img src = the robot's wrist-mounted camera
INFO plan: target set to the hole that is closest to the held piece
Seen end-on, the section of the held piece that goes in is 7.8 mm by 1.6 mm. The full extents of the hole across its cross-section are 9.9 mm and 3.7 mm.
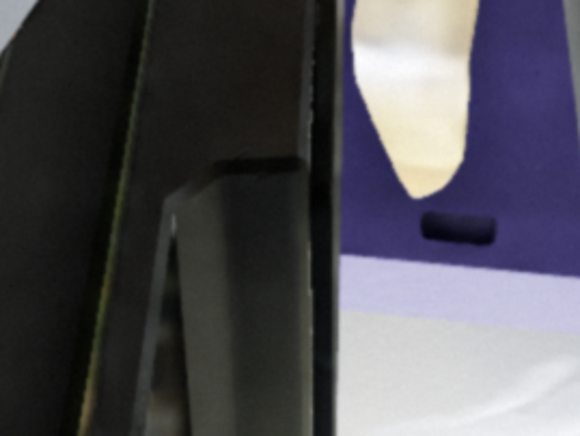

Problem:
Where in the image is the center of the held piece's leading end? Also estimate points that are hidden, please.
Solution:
[418, 196]
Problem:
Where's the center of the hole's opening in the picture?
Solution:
[459, 229]
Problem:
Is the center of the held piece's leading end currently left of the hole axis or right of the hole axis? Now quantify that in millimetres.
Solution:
Left, 6 mm
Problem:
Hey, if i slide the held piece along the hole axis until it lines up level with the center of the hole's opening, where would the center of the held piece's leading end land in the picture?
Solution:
[410, 252]
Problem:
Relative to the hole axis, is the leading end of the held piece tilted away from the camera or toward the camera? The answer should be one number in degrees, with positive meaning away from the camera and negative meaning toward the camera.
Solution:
-1
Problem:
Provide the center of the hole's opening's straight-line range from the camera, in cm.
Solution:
19.8 cm
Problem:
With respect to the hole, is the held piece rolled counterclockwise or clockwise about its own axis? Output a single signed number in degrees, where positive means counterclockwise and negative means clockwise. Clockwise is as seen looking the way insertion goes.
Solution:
-3
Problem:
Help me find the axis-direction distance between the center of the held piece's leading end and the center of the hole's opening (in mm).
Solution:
20 mm
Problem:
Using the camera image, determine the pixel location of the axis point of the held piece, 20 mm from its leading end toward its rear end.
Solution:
[423, 125]
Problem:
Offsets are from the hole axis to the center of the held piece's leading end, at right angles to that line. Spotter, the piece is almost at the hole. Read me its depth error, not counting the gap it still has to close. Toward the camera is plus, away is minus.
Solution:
+4 mm
